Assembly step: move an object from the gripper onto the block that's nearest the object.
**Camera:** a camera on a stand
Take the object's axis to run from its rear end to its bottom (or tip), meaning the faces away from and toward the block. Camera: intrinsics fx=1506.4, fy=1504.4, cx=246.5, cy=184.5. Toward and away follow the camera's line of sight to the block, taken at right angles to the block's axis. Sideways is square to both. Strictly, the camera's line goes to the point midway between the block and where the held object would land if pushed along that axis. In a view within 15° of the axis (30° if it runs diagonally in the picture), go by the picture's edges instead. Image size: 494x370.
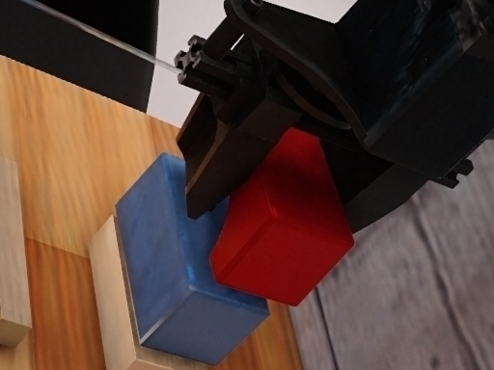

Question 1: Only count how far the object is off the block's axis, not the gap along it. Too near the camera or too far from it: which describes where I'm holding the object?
Too near the camera.

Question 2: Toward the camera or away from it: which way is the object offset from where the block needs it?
Toward

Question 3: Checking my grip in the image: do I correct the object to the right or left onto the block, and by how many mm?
Left, 2 mm

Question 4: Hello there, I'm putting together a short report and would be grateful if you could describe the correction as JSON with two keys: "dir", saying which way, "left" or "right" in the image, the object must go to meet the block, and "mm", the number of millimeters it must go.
{"dir": "left", "mm": 2}
